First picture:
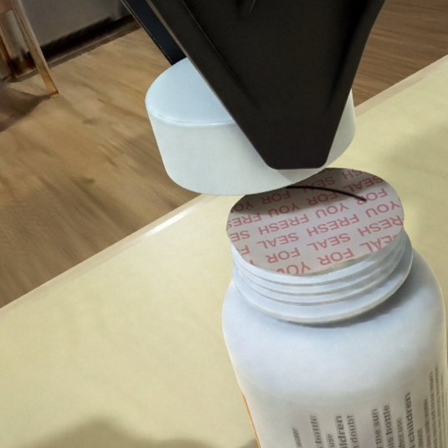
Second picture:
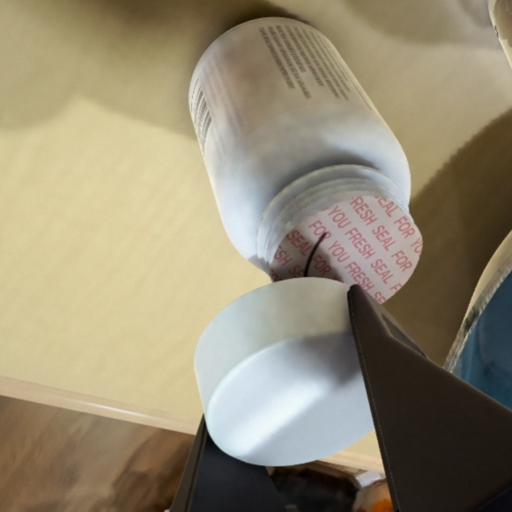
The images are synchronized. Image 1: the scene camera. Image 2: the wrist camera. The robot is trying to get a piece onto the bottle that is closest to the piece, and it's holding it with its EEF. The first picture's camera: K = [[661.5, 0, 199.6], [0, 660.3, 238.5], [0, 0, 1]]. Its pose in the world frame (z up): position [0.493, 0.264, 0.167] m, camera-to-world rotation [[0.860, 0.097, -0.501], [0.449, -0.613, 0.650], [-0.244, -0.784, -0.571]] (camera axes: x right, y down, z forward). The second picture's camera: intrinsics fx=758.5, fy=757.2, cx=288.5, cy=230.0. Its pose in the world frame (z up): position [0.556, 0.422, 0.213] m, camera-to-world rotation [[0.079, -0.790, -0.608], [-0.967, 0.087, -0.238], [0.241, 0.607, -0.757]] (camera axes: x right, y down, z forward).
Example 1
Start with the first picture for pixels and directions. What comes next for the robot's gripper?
Move the piece 7.8 mm right and 21.8 mm closer to the camera. Then push it straight on.
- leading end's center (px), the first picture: (257, 141)
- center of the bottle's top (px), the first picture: (310, 215)
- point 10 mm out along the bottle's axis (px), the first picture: (302, 175)
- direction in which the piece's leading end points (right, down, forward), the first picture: [0.25, 0.78, 0.57]
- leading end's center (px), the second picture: (287, 348)
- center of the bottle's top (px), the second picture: (350, 263)
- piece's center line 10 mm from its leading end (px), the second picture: (298, 380)
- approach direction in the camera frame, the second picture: [-0.24, -0.61, 0.76]
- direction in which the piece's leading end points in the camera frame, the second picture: [-0.25, -0.61, 0.76]
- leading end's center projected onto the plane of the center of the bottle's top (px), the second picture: (279, 324)
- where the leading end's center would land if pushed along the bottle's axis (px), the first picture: (264, 170)
